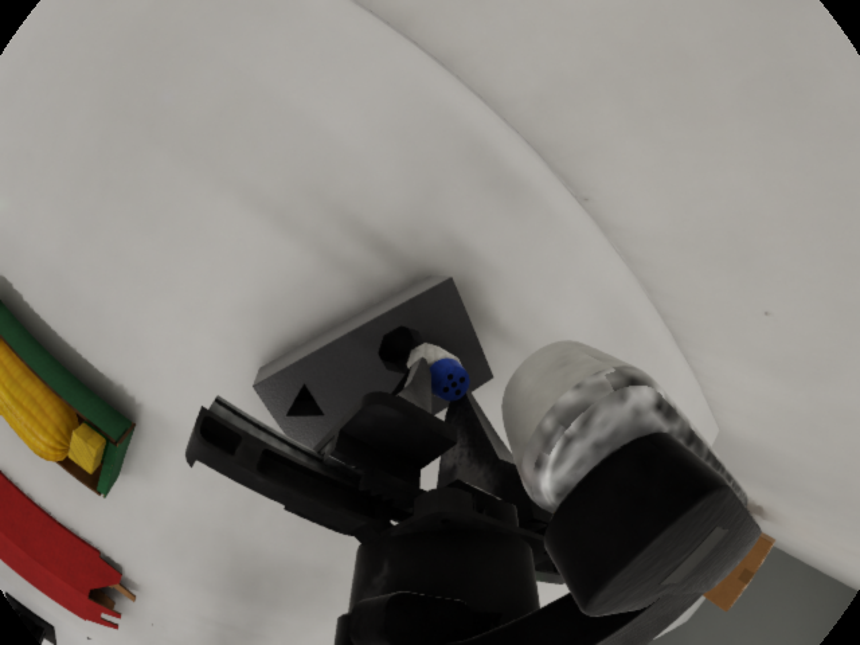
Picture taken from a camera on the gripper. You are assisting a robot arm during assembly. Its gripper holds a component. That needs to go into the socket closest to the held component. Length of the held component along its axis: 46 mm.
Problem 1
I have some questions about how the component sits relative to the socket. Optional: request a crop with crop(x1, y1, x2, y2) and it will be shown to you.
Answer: crop(350, 270, 500, 420)
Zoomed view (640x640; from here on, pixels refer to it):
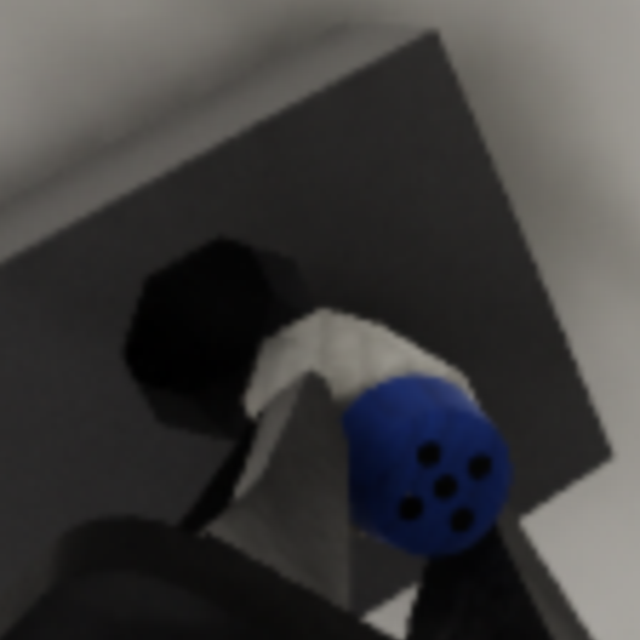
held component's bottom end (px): (323, 389)
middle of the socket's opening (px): (225, 341)
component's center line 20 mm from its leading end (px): (369, 427)
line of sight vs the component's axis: 22.1 deg
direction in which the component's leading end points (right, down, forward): [-0.31, -0.13, 0.94]
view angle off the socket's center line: 21.1 deg
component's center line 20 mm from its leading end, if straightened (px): (376, 430)
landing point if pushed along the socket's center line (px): (303, 374)
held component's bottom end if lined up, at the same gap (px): (243, 355)
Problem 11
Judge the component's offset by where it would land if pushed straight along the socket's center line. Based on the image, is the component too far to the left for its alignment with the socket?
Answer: No
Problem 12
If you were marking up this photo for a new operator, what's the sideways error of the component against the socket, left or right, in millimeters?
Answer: Right, 12 mm
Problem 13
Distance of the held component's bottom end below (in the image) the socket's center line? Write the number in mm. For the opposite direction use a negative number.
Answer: 6
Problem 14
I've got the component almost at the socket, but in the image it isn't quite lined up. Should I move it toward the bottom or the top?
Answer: top
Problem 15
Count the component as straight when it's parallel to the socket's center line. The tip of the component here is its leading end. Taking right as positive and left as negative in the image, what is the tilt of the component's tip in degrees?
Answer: 2.7°
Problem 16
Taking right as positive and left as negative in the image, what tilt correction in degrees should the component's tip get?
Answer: -2.7°
